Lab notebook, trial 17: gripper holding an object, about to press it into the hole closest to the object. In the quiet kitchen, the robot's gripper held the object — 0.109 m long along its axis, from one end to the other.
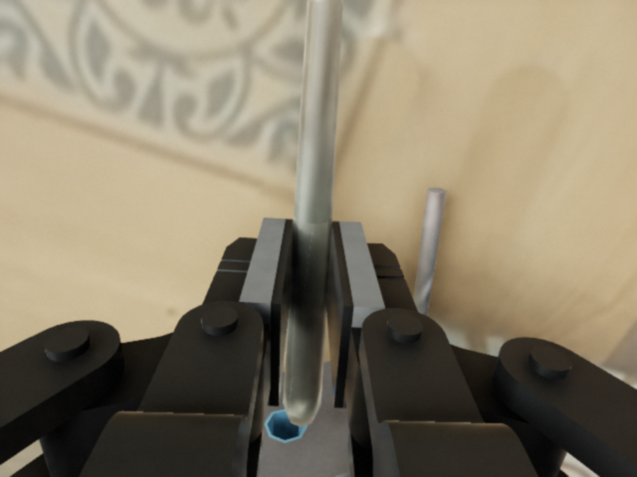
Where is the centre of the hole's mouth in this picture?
(286, 424)
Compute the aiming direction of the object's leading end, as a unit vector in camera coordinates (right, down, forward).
[-0.06, 0.91, 0.41]
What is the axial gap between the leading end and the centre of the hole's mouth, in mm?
9 mm
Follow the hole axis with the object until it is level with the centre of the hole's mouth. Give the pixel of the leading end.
(299, 437)
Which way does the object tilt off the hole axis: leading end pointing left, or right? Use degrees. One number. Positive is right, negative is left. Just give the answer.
0
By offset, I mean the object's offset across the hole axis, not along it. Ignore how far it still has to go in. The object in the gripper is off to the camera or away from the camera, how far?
To the camera, 5 mm.
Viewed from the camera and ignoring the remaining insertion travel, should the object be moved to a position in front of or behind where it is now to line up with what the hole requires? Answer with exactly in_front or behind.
behind
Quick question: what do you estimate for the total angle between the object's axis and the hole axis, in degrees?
1°
